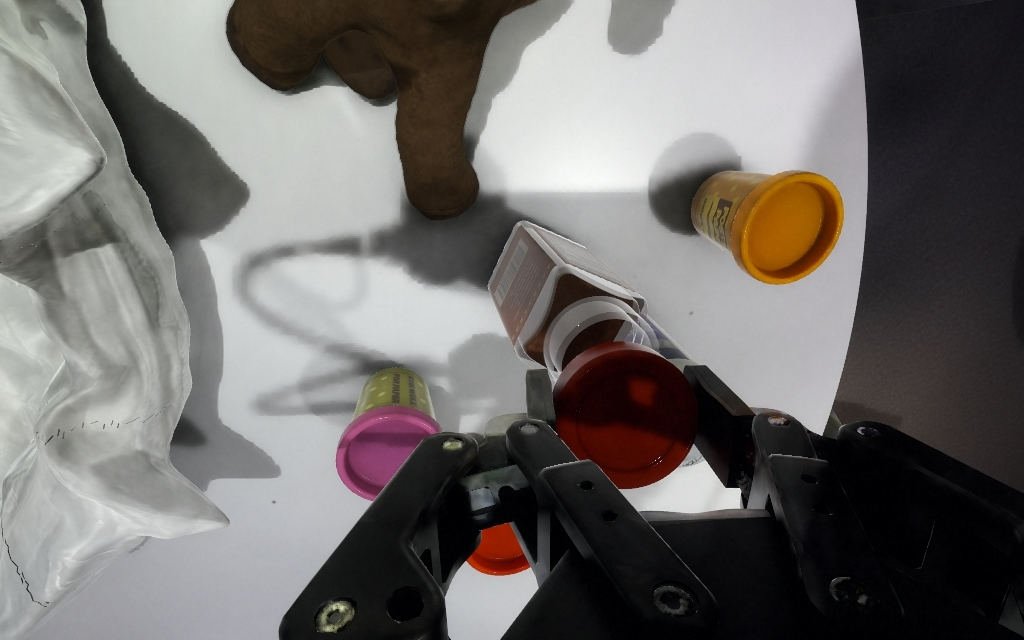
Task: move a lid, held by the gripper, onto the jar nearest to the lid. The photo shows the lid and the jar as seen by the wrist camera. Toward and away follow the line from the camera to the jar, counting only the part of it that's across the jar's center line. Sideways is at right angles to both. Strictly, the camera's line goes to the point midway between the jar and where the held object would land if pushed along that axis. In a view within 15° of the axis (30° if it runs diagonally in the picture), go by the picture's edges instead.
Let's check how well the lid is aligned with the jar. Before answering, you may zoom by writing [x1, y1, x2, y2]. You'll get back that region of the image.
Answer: [500, 240, 770, 510]
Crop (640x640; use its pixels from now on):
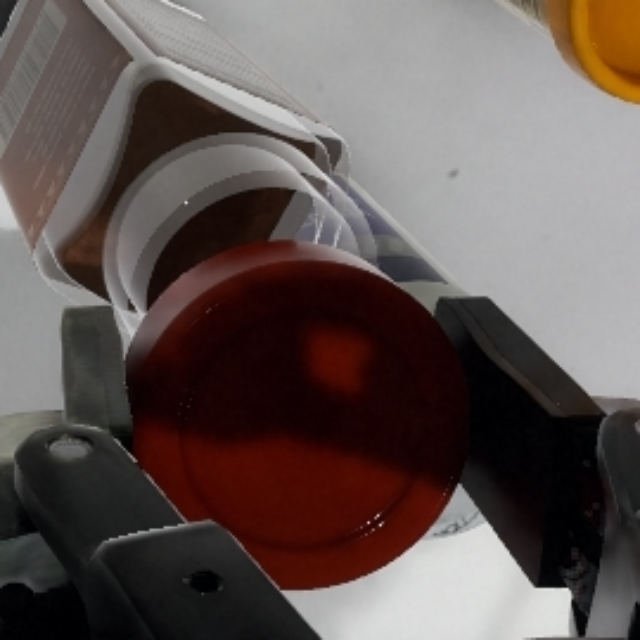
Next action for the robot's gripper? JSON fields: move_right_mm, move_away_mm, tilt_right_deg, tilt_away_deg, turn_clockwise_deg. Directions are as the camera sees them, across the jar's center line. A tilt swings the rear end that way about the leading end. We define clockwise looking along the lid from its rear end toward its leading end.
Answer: {"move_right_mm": 5.9, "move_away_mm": -6.5, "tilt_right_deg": -1, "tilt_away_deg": 19, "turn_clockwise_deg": 0}
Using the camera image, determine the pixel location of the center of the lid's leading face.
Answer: (278, 397)
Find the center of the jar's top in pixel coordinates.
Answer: (255, 291)
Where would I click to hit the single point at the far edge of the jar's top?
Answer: (314, 377)
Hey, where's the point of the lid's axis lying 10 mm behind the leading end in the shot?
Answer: (295, 421)
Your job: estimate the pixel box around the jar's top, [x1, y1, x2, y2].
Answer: [129, 171, 377, 402]
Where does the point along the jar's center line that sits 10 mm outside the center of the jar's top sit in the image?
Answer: (281, 326)
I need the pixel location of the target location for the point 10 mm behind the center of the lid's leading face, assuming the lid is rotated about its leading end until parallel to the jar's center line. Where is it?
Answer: (307, 440)
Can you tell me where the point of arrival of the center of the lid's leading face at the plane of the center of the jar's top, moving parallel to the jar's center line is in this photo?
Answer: (242, 344)
